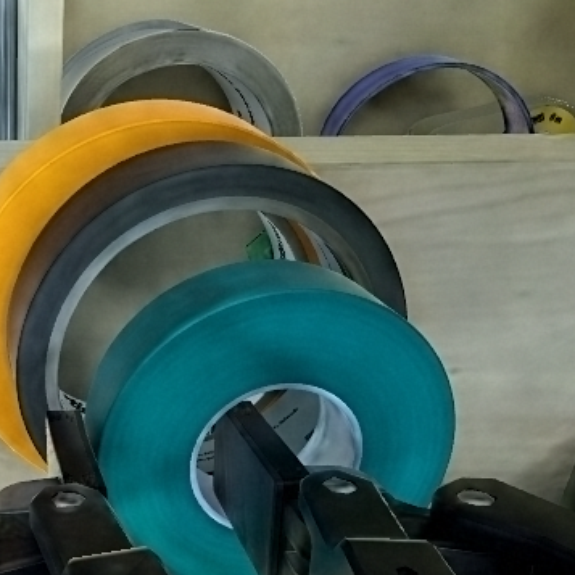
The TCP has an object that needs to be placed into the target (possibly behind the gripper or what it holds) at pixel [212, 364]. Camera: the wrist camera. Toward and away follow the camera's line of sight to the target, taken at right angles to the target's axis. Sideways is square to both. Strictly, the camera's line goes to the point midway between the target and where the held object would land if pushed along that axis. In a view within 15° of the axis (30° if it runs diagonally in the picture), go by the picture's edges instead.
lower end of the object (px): (246, 417)
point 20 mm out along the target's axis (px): (239, 407)
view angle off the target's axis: 33°
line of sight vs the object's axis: 33°
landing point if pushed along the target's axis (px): (222, 380)
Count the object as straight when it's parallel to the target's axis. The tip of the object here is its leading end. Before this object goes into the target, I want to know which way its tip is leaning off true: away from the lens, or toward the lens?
Away from the lens
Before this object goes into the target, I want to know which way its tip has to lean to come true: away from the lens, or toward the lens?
Toward the lens
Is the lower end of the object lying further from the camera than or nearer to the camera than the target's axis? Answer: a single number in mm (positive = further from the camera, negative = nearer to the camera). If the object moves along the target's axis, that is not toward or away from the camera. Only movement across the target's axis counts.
5.2
